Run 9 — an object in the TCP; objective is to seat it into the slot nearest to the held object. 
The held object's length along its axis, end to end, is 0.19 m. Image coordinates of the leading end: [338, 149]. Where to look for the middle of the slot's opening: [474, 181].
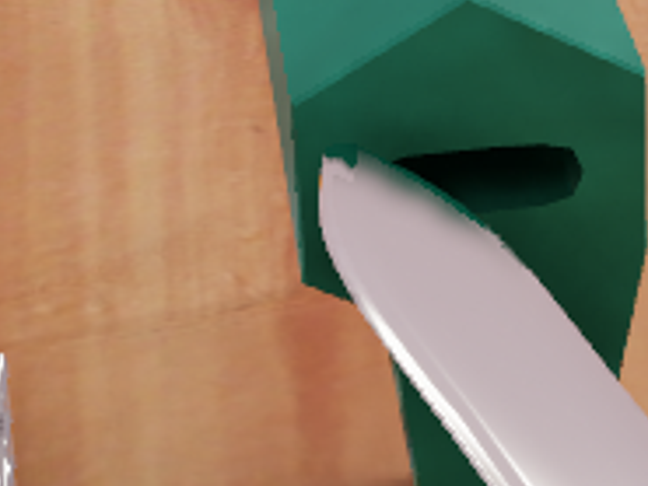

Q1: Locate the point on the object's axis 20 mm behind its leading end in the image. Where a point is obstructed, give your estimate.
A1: [466, 317]

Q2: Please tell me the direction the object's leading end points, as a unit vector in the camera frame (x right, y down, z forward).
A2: [-0.50, -0.48, 0.72]

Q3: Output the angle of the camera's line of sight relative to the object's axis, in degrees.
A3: 40°

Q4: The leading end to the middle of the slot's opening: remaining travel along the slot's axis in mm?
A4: 1.8 mm

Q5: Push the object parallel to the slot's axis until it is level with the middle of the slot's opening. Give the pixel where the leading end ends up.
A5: [336, 137]

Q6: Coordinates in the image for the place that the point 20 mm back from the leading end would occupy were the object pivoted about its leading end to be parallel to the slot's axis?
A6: [367, 299]

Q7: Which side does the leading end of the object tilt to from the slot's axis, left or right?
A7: left

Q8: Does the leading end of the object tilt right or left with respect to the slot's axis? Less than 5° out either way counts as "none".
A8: left

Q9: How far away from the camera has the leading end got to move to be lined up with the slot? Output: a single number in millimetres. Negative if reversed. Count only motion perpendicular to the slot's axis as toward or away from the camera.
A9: 5.7

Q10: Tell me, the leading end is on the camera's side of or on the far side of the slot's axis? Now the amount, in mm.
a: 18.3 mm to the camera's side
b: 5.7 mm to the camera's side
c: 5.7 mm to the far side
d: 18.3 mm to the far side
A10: b

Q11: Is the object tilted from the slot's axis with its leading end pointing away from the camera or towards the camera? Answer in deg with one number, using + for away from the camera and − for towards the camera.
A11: -11

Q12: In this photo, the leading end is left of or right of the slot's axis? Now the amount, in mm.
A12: left, 8.3 mm

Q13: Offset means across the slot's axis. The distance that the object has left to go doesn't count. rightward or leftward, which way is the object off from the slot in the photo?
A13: leftward
